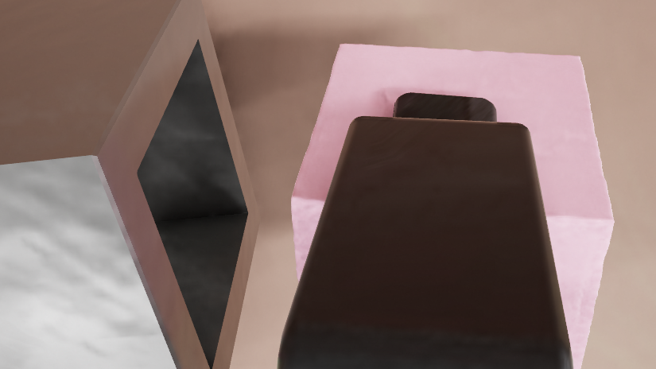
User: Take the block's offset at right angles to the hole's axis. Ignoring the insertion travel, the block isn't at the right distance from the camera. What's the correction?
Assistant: Move it farther from the camera.
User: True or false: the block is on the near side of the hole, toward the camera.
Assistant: True
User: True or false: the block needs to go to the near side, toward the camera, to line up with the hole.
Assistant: False
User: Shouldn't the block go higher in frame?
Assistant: Yes
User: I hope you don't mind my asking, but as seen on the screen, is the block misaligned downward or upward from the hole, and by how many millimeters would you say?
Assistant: Downward, 6.4 mm
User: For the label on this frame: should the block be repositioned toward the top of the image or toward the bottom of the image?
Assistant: Top
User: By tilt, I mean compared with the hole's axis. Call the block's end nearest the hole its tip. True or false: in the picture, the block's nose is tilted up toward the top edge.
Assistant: True
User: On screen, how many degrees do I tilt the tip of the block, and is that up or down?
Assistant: 9°, down
